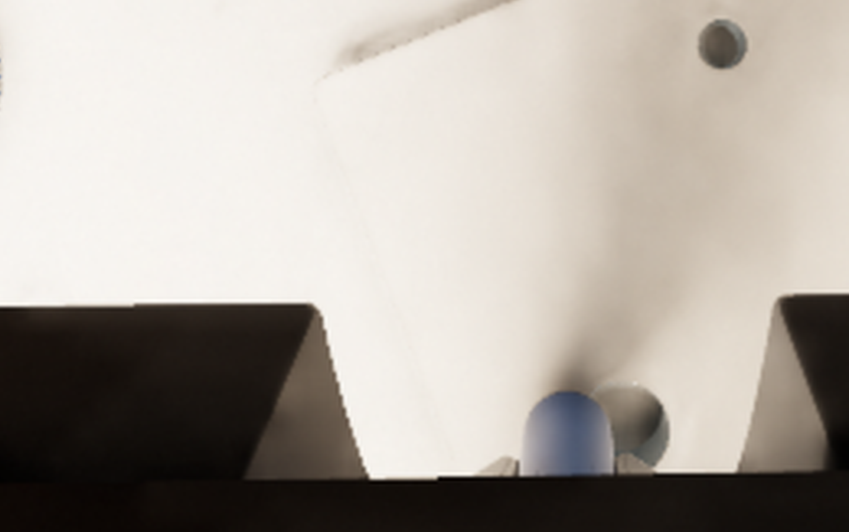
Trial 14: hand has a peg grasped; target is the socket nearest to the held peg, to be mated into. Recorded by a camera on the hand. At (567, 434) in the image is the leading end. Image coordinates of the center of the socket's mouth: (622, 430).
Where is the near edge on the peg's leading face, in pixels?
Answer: (565, 389)
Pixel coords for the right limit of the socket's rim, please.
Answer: (669, 428)
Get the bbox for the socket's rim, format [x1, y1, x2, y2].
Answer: [575, 382, 669, 479]
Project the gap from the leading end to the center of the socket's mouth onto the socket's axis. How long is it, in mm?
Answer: 2.2 mm
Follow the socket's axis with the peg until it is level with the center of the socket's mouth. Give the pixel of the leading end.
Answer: (567, 430)
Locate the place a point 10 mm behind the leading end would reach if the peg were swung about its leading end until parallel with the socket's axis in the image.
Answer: (566, 455)
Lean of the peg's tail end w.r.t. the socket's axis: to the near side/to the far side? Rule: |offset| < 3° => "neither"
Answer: neither
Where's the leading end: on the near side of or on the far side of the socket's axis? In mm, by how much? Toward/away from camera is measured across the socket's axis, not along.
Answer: 0.5 mm to the near side
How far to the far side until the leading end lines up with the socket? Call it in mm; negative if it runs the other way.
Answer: 0.5
